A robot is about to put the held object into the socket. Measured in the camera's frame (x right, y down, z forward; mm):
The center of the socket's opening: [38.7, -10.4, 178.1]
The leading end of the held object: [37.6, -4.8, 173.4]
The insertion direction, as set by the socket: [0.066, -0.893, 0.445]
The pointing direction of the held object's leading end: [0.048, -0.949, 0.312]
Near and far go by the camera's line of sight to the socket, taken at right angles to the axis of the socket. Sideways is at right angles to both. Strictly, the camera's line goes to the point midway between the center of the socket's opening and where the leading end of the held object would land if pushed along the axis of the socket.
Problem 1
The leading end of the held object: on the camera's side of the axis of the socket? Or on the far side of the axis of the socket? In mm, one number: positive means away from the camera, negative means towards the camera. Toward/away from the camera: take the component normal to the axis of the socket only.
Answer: -1.8
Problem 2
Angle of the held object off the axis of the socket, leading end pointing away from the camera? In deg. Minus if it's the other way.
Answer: -8
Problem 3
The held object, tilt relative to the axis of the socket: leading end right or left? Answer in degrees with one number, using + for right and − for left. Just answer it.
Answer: +1
